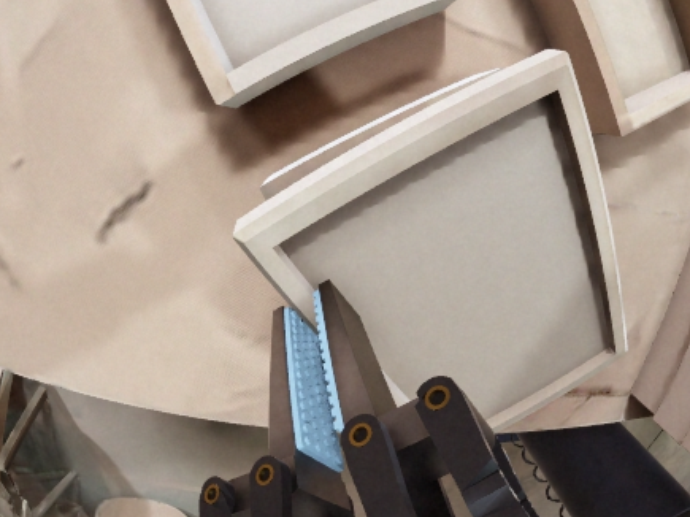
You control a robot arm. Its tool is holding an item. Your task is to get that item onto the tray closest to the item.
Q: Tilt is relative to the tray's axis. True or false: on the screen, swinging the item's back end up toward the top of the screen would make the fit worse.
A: False
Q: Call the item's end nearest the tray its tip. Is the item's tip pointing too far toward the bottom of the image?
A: No
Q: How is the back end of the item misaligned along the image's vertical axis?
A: Tilted down
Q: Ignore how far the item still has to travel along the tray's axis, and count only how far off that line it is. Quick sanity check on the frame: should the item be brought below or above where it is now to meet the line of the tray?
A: Below
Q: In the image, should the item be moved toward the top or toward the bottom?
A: Bottom
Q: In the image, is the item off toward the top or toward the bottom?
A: Top
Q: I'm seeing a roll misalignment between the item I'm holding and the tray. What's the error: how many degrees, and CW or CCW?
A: 4° CCW
